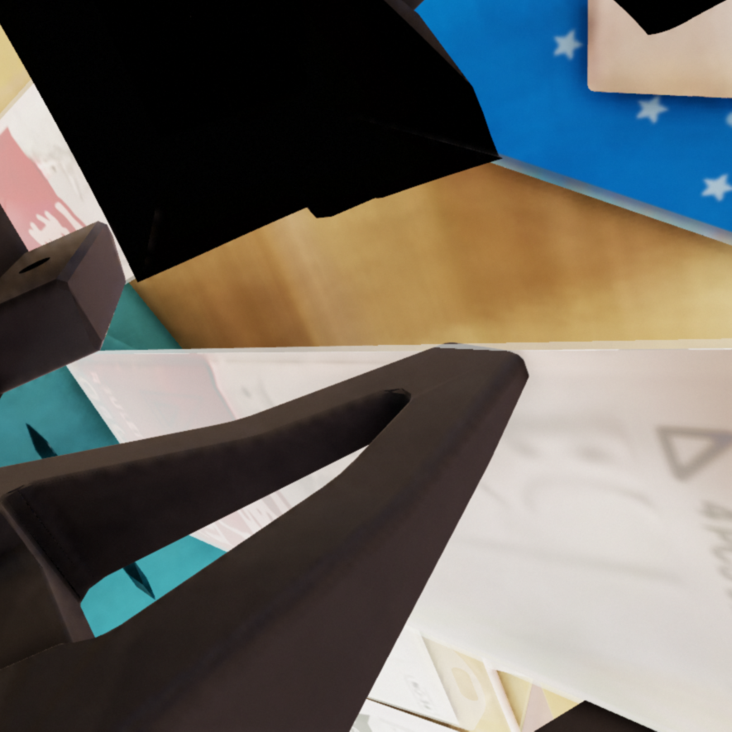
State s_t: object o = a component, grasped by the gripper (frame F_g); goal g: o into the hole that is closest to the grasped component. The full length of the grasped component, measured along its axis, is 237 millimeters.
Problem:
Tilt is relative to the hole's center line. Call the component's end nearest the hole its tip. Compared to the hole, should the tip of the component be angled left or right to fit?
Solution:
Right.

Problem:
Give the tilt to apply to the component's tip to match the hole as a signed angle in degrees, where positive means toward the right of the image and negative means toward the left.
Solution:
+6.7°

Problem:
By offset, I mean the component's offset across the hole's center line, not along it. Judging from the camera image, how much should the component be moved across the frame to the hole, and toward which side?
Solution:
9.7 mm toward the left

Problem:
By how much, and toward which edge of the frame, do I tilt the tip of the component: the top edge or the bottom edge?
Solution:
4.6° toward the top edge

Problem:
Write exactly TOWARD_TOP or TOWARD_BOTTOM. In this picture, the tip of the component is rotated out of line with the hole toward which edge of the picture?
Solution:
TOWARD_BOTTOM

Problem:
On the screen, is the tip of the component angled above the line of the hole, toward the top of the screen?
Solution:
No

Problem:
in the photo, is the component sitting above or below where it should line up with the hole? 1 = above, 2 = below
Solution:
1
